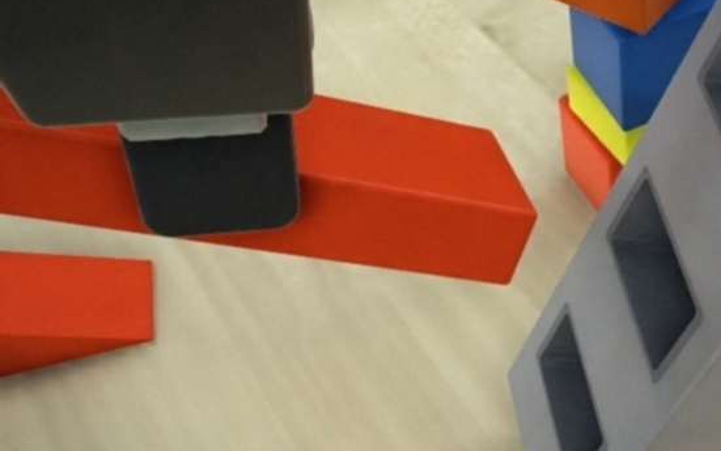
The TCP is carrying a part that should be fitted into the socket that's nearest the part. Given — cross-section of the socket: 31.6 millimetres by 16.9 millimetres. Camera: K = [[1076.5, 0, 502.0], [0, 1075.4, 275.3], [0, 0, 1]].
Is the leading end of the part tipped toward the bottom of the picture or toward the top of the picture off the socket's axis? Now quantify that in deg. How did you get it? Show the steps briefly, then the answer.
Leading end at [501, 205]
50 mm back along its center line: [206, 153]
If it were straight, that would be at [202, 173]
The difference has a component of 19.4 px toward the top of the picture
At about 6.49 px/mm, that's 19.4 / 6.49 = 3.0 mm
Its back end leans asin(3.0 / 50) = 3° that way, so its leading end points toward the bottom of the picture
Final answer: down, 3 degrees

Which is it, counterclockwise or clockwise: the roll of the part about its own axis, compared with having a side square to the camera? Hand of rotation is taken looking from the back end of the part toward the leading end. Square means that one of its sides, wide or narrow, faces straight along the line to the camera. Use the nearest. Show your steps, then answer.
Across its leading end, its midline runs from [487, 240] to [515, 169]
Square to the camera, that would run from [494, 247] to [508, 163]
So it's rolled about 28° clockwise
Final answer: clockwise

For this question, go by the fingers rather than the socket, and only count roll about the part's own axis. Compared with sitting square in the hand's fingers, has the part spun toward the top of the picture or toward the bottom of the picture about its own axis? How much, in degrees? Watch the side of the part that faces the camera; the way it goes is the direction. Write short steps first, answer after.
Across its leading end, its midline runs from [487, 240] to [515, 169]
Square in the fingers, that would run from [485, 233] to [518, 175]
So it's rolled about 15° toward the top of the picture
Final answer: up, 15 degrees

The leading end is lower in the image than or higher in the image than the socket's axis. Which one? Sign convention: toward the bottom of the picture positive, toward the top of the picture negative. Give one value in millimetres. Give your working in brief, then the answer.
Leading end at [501, 205], socket at [650, 272]
Gap along the axis ≈ 27.2 mm
Pushed straight in, it lands at [641, 220]
Its miss has a component of 51.0 px toward the top of the picture
Scale that way ≈ 5.58 px/mm
Offset = 51.0 / 5.58 = 9.1 mm
Final answer: -9.1

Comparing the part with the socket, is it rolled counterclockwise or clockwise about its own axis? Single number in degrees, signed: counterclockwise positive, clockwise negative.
+15

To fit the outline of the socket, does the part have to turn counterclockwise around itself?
no

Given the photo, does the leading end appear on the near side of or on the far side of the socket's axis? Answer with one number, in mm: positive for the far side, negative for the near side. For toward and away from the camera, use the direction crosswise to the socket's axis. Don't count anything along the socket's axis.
+5.4

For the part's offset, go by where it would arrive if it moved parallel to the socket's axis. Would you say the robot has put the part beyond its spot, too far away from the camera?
Yes

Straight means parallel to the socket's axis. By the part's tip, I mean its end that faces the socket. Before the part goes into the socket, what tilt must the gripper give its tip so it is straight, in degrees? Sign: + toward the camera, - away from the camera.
+3°

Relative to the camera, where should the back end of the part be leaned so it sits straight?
Away from the camera
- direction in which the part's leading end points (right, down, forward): [0.90, 0.13, 0.41]
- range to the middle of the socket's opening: 19.2 cm
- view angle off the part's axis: 67 degrees
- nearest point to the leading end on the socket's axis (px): [507, 259]
